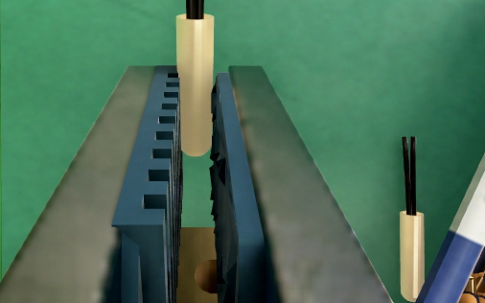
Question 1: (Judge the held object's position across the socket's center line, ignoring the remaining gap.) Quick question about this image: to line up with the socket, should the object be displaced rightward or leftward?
It should be displaced rightward.

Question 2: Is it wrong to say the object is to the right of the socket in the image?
Yes

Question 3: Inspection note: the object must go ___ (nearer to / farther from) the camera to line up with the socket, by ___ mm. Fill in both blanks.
Nearer to, 8.9 mm

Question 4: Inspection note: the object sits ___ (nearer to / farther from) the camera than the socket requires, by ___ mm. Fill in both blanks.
Farther from, 8.9 mm

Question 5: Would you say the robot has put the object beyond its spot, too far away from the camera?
Yes

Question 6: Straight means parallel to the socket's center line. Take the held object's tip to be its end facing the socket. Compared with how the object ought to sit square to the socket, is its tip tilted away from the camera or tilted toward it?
Toward it
